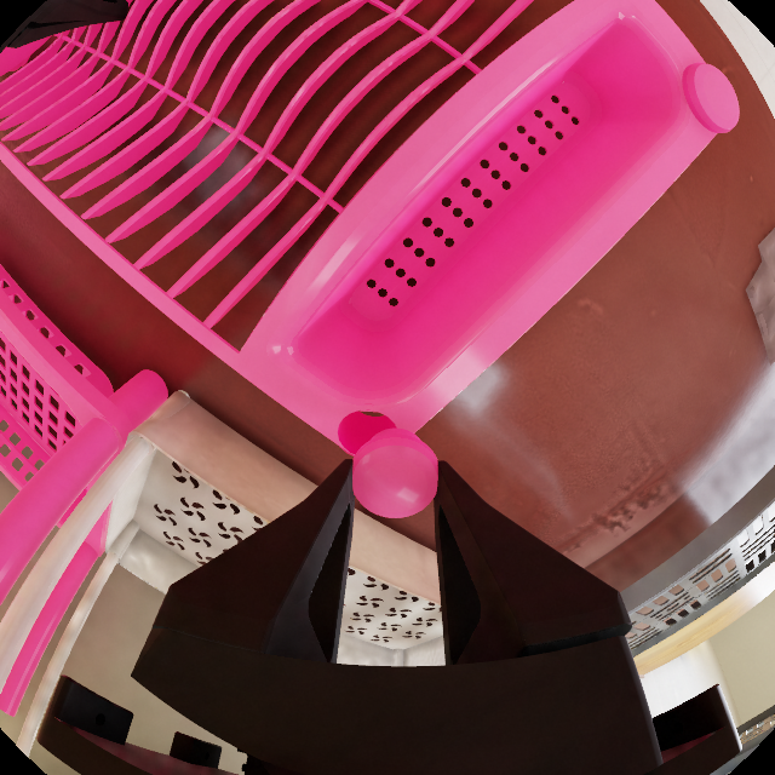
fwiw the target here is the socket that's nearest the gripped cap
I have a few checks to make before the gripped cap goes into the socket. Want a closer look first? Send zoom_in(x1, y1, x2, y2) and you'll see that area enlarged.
zoom_in(300, 330, 490, 520)
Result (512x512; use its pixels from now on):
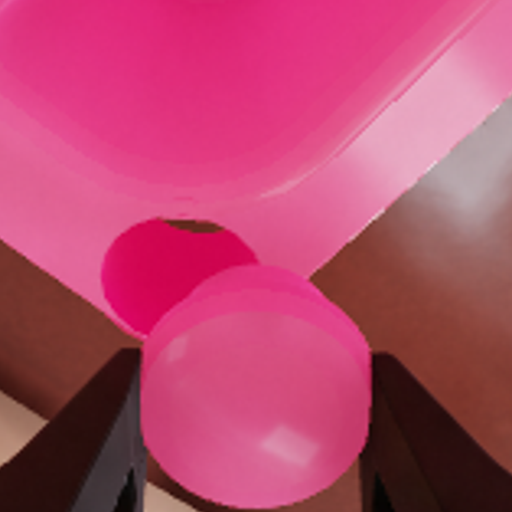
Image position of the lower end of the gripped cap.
(256, 339)
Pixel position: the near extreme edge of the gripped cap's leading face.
(265, 264)
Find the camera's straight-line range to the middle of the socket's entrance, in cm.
14.0 cm
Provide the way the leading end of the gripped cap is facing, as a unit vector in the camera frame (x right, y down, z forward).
[0.03, -0.27, 0.96]
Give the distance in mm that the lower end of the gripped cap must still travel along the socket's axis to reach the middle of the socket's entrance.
11.6 mm
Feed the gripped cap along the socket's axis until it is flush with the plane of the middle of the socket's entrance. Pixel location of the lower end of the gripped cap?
(258, 288)
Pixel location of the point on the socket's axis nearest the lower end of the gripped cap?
(174, 334)
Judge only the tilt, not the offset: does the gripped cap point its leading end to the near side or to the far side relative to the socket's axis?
far side
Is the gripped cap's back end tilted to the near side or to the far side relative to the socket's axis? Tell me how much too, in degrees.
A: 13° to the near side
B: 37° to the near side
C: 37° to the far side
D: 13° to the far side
A
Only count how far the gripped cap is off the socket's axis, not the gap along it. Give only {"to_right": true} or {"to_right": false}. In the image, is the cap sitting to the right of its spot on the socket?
{"to_right": true}
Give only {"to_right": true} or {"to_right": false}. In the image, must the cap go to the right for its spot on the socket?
{"to_right": false}
